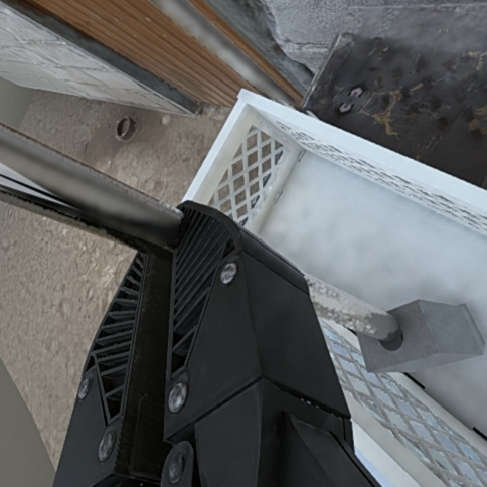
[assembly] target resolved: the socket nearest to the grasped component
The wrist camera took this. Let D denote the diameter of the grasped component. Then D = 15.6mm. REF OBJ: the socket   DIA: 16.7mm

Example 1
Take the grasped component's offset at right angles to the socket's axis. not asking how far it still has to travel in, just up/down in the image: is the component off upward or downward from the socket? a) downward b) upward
b

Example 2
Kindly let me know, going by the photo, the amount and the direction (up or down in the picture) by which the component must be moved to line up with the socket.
Down, 4.6 mm

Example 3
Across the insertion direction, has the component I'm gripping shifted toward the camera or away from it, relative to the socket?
It has shifted away from the camera.

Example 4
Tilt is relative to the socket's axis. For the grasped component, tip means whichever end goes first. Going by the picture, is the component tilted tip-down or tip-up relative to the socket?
tip-down

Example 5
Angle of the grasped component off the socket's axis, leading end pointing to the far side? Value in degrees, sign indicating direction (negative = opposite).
12.1

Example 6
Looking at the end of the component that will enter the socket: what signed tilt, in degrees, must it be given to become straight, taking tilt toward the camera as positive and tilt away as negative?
12.1°

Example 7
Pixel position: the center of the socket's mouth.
[390, 335]

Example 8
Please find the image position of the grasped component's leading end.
[385, 326]

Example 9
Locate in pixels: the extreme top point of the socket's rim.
[389, 320]

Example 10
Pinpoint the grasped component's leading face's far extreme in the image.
[372, 325]

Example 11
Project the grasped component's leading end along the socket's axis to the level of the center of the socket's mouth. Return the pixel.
[388, 326]
